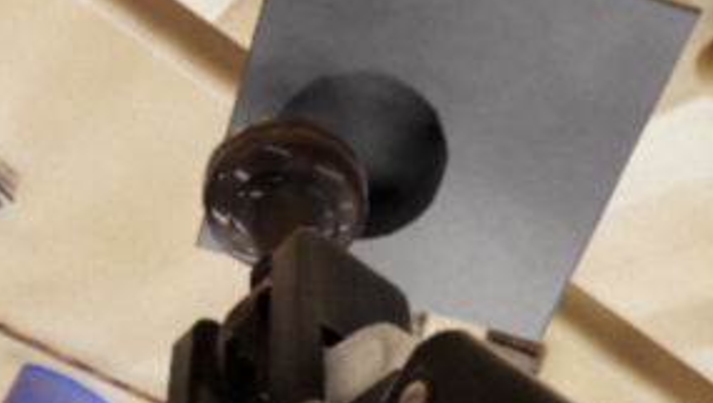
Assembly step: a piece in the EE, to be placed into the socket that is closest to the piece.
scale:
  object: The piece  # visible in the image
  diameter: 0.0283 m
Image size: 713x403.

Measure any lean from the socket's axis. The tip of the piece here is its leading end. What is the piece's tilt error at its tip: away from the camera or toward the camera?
The tip is off by 10° toward the camera.
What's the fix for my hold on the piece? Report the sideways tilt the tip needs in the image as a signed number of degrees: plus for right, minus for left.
4°
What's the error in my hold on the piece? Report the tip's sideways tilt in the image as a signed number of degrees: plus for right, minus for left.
-4°
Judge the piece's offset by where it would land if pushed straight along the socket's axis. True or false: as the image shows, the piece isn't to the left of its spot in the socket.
False
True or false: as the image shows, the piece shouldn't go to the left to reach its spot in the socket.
True
